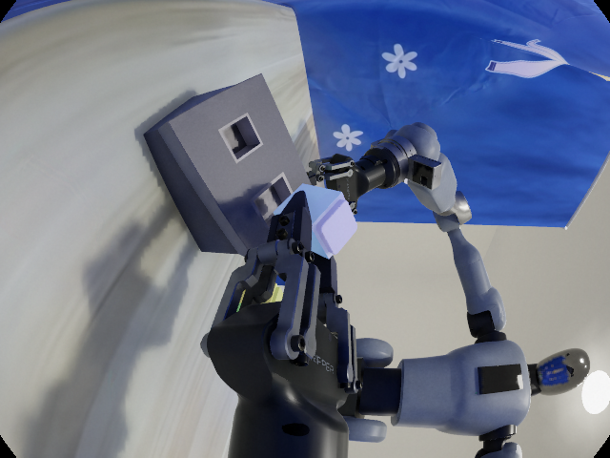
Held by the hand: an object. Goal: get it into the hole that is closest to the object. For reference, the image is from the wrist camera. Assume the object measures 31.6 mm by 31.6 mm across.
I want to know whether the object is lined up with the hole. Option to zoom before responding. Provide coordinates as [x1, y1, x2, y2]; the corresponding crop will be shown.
[210, 110, 380, 280]
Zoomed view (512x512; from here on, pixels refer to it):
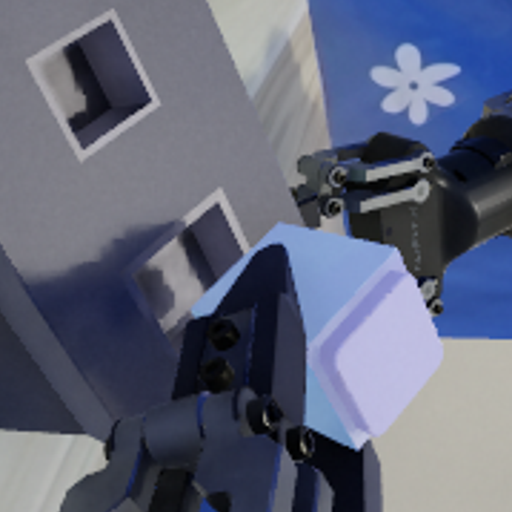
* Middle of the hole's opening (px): (203, 287)
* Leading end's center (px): (264, 311)
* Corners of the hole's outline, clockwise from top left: (131, 275), (218, 200), (265, 298), (188, 374)
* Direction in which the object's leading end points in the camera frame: [-0.65, -0.26, 0.72]
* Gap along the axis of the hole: 22.6 mm
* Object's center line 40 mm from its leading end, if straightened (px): (394, 336)
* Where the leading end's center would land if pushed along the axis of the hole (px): (206, 300)
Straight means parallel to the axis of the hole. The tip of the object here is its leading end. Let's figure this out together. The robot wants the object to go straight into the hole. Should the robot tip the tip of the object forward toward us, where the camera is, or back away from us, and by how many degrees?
Forward toward us, 3 degrees.
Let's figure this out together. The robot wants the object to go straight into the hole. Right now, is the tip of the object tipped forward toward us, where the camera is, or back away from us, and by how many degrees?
Back away from us, 3 degrees.
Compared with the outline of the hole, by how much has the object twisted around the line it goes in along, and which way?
Anticlockwise, 5°.
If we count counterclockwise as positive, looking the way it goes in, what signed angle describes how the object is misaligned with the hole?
5°
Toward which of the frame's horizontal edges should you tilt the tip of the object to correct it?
Toward the bottom edge
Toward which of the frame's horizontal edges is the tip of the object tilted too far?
Toward the top edge
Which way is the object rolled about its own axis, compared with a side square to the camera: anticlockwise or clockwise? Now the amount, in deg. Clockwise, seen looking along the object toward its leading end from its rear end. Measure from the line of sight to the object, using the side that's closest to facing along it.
Clockwise, 32°
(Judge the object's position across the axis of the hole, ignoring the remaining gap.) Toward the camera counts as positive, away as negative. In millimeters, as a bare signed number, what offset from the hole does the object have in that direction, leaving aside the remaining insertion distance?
-1.9
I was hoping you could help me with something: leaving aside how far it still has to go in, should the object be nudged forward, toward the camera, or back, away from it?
forward
